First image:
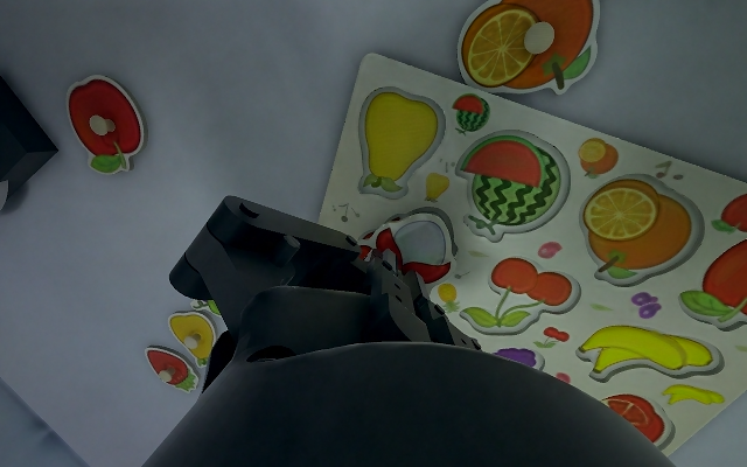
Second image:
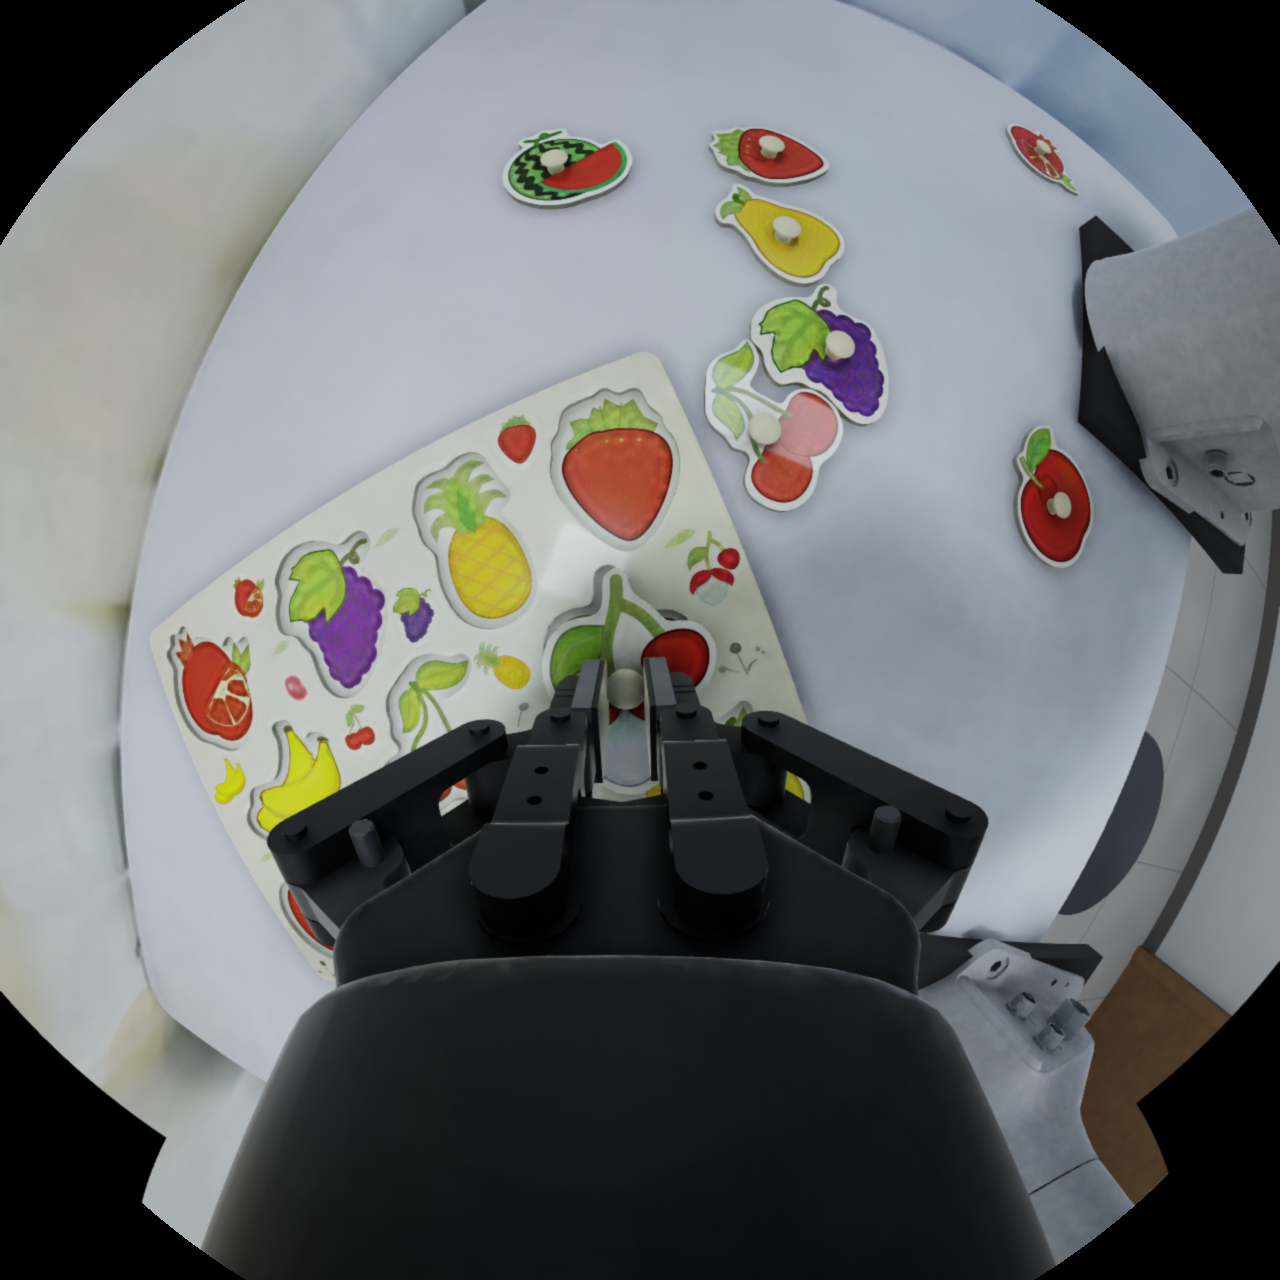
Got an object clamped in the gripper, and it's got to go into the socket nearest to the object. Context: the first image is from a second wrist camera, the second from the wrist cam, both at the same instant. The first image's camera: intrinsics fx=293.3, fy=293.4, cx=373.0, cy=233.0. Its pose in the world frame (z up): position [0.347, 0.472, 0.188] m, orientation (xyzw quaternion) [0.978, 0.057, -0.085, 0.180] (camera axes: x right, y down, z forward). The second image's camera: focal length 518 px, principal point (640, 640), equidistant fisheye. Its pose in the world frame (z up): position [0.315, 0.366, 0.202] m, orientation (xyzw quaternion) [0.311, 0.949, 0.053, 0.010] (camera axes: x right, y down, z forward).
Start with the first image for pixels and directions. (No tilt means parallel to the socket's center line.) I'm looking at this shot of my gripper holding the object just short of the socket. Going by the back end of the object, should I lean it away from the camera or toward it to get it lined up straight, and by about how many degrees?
Away from the camera, 6°
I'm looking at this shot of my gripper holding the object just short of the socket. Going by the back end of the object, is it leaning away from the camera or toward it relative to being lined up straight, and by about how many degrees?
Toward the camera, 6°
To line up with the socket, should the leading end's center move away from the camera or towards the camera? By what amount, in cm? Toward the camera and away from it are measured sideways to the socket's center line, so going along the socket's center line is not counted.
Away, 0.27 cm
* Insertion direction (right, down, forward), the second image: [-0.01, -0.11, 0.99]
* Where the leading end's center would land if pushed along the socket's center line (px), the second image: (623, 673)
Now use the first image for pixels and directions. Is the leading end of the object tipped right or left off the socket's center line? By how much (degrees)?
Left, 3°
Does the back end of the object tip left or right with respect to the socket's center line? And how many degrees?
Right, 3°
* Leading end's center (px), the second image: (621, 687)
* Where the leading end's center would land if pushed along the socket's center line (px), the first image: (401, 250)
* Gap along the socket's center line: 2.63 cm
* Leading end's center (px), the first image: (397, 268)
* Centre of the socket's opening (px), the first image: (405, 255)
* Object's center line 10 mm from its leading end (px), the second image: (621, 697)
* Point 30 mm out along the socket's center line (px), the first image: (400, 276)
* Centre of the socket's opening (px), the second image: (613, 671)
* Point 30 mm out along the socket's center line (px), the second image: (609, 687)
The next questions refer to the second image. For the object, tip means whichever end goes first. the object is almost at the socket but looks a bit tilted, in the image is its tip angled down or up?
its tip is angled up.
